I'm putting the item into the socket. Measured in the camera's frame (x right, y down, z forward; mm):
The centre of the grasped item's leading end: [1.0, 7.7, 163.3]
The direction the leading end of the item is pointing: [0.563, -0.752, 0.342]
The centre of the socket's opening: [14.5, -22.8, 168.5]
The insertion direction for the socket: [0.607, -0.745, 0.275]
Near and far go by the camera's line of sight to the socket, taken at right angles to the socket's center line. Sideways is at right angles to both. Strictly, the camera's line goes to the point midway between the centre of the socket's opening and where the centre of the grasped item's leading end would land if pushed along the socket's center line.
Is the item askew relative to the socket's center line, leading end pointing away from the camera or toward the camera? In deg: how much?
4° away

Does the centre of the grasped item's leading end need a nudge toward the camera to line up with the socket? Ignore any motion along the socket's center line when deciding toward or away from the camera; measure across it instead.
Yes

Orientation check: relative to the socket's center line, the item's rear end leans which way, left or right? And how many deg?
2° right

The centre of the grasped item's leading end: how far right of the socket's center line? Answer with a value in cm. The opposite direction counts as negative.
+0.88
